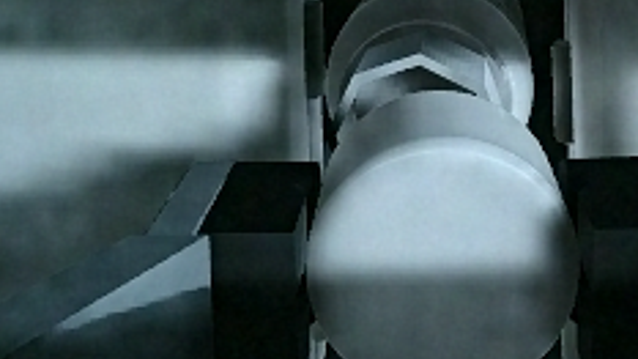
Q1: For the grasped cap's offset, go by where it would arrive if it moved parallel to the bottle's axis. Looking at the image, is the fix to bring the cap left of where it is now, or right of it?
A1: The fix is to bring it left.
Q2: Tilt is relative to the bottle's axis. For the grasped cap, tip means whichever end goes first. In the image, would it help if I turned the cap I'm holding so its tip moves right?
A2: Yes
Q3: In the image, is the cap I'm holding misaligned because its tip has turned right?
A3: No
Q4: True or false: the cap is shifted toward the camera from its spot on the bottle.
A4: False
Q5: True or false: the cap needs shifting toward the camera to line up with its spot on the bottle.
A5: True
